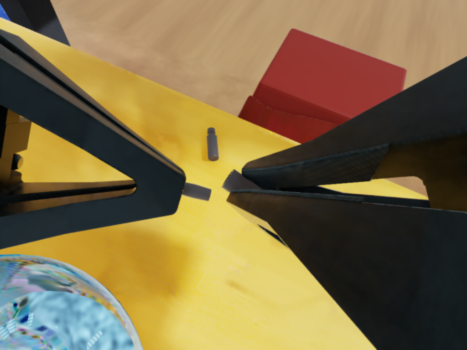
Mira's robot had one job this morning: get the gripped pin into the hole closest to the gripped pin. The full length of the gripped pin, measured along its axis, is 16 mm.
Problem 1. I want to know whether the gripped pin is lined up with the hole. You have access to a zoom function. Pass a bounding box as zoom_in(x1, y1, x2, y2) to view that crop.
zoom_in(140, 140, 240, 240)
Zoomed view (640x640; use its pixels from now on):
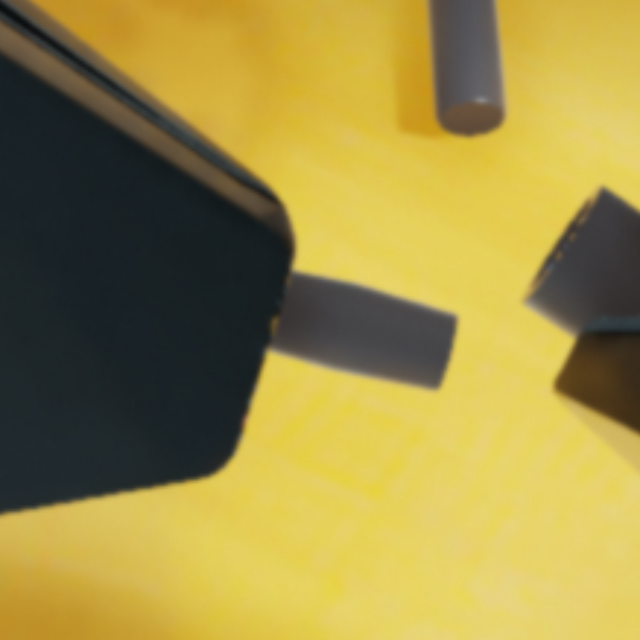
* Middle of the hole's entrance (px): [561, 243]
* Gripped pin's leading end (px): [447, 352]
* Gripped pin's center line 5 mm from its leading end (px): [361, 331]
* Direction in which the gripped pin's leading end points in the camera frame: [0.95, 0.26, 0.17]
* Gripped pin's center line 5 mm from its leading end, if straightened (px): [373, 304]
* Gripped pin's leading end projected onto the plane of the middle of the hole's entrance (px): [477, 372]
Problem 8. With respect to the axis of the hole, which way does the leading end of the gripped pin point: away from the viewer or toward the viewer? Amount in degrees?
Away, 5°
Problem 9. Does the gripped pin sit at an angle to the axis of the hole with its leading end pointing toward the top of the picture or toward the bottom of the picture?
Up
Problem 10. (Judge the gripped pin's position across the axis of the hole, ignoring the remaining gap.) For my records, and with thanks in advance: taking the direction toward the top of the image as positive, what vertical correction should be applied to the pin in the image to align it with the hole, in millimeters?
+9 mm
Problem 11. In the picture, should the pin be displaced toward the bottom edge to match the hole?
No
